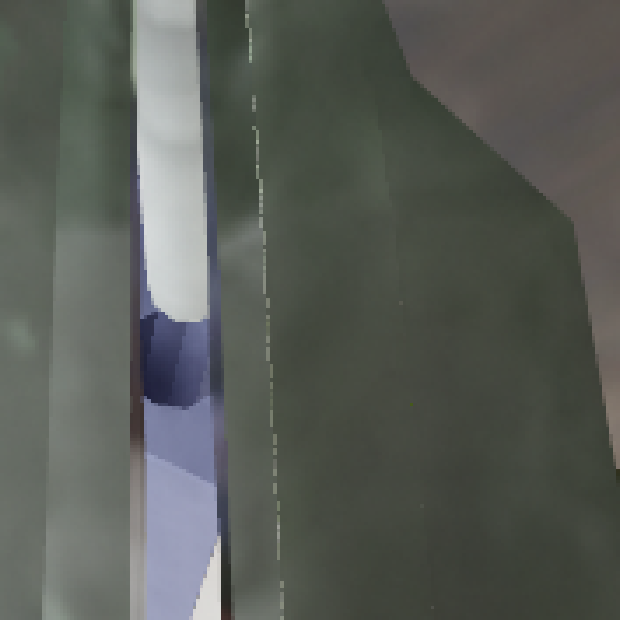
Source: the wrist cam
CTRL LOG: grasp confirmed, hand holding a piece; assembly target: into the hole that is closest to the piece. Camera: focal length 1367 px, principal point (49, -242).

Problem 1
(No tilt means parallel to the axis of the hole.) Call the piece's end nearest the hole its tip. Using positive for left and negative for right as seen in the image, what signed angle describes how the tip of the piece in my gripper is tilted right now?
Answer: -7.9°

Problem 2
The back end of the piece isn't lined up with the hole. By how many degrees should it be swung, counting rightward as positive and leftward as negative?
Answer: +7.9°

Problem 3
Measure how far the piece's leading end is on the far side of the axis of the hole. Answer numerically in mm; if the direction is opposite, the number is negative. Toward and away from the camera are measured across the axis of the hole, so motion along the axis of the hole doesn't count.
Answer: -2
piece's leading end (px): (187, 290)
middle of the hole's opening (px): (171, 358)

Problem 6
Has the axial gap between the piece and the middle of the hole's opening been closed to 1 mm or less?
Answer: no
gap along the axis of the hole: 14 mm
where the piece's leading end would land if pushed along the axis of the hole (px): (168, 375)
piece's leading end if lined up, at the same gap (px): (190, 272)
